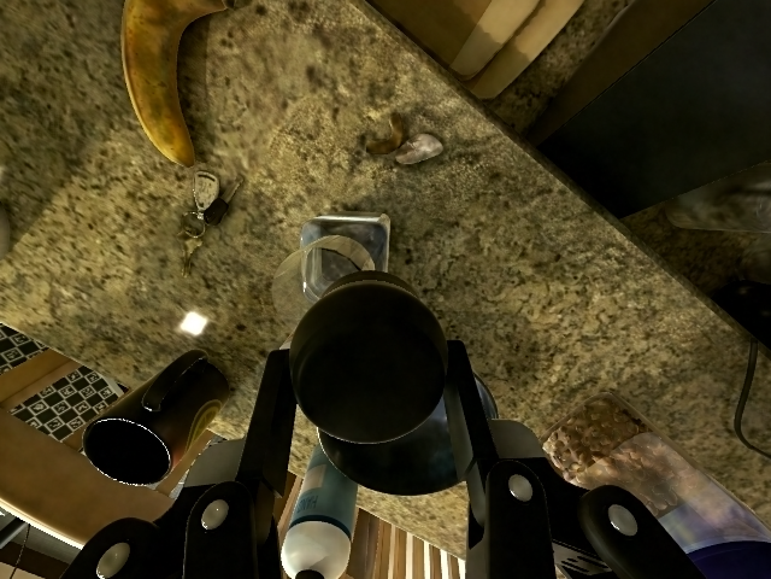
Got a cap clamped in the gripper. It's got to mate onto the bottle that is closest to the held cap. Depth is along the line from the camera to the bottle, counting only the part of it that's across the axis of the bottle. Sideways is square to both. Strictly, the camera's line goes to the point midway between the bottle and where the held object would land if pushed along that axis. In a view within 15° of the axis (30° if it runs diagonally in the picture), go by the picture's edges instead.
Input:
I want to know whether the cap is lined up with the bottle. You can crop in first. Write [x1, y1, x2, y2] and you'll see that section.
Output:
[230, 180, 540, 490]
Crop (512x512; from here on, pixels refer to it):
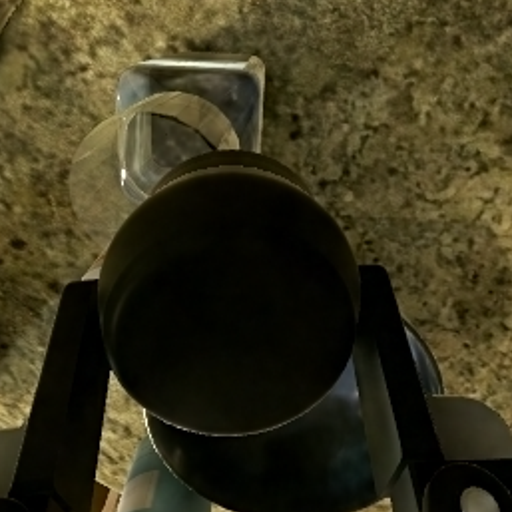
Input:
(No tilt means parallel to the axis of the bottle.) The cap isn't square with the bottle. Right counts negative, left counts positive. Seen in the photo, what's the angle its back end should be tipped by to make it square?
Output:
4°
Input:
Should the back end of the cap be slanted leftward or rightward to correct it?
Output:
It should be slanted leftward.
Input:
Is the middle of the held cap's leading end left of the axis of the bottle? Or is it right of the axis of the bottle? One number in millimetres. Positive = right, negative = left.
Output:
+24.5
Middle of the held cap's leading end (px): (231, 237)
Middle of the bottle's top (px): (148, 194)
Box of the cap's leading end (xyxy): [139, 149, 322, 315]
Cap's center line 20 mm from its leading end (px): (231, 277)
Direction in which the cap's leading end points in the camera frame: [-0.05, -0.32, 0.95]
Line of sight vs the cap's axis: 26°
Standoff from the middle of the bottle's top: 5.7 mm
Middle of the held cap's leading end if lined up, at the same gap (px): (143, 201)
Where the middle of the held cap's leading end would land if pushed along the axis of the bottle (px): (233, 228)
